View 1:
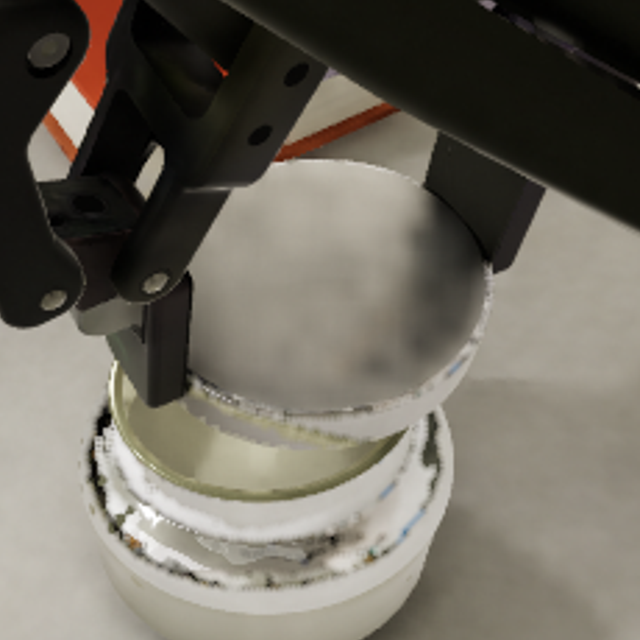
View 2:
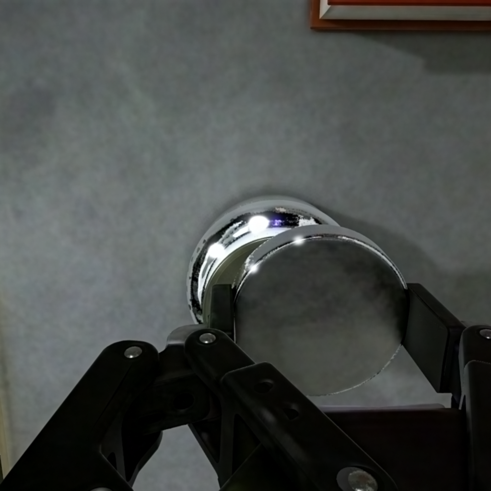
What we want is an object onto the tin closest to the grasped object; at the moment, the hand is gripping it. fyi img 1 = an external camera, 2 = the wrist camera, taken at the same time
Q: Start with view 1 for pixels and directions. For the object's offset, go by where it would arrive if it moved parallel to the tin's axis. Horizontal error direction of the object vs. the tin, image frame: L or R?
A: R
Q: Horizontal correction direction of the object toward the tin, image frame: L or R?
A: L
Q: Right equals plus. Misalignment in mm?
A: 7.9 mm
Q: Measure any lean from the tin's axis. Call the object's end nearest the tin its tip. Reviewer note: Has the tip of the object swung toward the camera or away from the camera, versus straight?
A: The tip has swung 5° away from the camera.
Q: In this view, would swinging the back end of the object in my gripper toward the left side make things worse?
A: No
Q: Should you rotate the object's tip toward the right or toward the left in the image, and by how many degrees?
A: Toward the right, 4°
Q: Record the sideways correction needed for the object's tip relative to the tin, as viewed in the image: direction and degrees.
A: Right, 4°
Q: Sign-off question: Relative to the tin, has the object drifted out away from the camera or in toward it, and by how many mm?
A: Out away from the camera, 10.7 mm
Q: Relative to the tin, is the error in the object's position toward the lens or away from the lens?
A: Away from the lens
